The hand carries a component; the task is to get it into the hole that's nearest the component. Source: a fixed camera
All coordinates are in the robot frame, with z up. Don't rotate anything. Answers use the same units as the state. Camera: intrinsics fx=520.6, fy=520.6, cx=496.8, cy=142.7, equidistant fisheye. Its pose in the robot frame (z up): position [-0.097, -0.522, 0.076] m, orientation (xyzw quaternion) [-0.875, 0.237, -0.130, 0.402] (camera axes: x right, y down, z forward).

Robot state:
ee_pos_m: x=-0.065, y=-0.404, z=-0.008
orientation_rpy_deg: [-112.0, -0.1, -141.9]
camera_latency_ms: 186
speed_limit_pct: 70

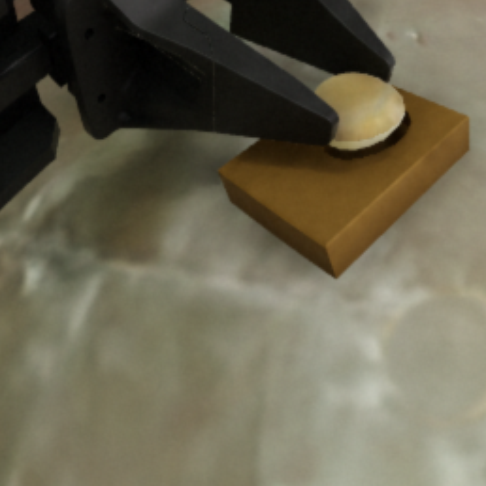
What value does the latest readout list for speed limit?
70%

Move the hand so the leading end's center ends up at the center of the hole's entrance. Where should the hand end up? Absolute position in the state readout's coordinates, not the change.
x=-0.062, y=-0.398, z=-0.014
